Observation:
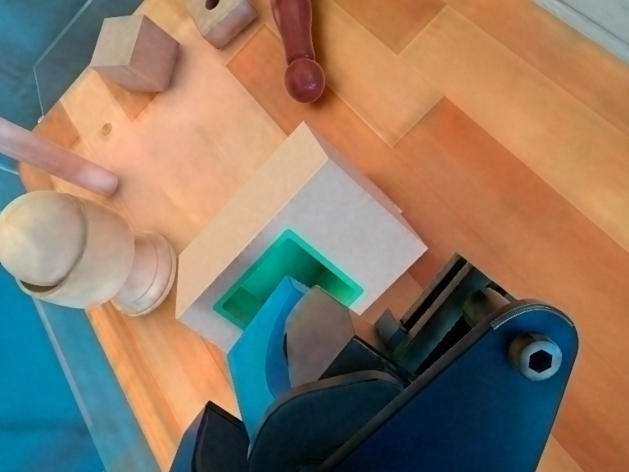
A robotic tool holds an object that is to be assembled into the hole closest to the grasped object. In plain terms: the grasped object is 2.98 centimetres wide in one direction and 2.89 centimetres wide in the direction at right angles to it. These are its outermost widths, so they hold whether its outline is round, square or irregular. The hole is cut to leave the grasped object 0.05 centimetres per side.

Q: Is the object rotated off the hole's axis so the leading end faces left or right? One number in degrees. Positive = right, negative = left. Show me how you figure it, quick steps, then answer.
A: Leading end at (294, 336)
10 mm back along its center line: (303, 354)
If it were straight, that would be at (300, 356)
The difference has a component of 3.3 px right
At about 3.63 px/mm, that's 3.3 / 3.63 = 0.9 mm
Its tail end leans asin(0.9 / 10) = 5° that way, so its leading end points left
Final answer: -5
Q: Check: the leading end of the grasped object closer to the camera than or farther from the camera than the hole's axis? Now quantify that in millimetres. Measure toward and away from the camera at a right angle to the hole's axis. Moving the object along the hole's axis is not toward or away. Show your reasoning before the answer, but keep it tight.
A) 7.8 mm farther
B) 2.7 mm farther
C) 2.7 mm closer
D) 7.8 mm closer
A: Leading end at (294, 336), hole at (289, 299)
Gap along the axis ≈ 16.8 mm
Pushed straight in, it lands at (287, 307)
Its miss has a component of 7.5 px farther from the camera
Scale that way ≈ 2.75 px/mm
Offset = 7.5 / 2.75 = 2.7 mm
Final answer: B
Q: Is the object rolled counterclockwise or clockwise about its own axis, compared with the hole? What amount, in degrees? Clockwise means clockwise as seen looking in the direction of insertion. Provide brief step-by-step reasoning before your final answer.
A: Across its leading end, its midline runs from (265, 375) to (325, 296)
Matched to the hole, that would run from (261, 373) to (329, 299)
So it's rolled about 6° counterclockwise
Final answer: 6° counterclockwise
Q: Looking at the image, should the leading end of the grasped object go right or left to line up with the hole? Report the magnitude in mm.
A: 1.4 mm right
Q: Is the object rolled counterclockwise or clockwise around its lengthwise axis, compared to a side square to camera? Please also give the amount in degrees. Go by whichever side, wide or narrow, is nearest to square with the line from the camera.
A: 32° counterclockwise
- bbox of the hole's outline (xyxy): [220, 236, 356, 356]
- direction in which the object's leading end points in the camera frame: [-0.25, -0.35, 0.90]
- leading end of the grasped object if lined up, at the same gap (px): (297, 327)
